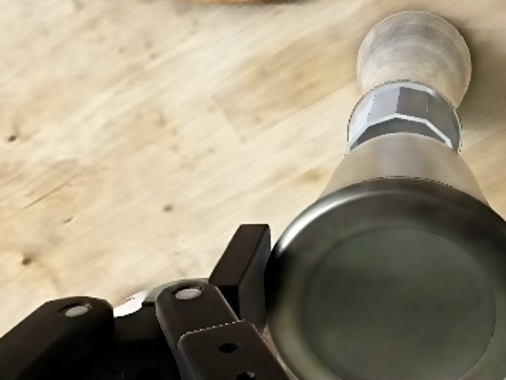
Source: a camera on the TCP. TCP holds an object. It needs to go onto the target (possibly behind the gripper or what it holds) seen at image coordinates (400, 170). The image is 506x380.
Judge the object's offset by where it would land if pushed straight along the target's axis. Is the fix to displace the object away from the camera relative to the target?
Yes
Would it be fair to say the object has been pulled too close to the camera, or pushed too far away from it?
pulled
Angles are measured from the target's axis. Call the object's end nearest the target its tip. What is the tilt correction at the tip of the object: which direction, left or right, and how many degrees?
Right, 2°
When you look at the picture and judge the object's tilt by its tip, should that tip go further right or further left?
The tip should go further right.
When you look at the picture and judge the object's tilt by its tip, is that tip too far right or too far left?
The tip is too far left.
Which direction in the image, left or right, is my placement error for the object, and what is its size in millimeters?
Right, 2.4 mm
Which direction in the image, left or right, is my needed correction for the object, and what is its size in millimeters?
Left, 2.4 mm
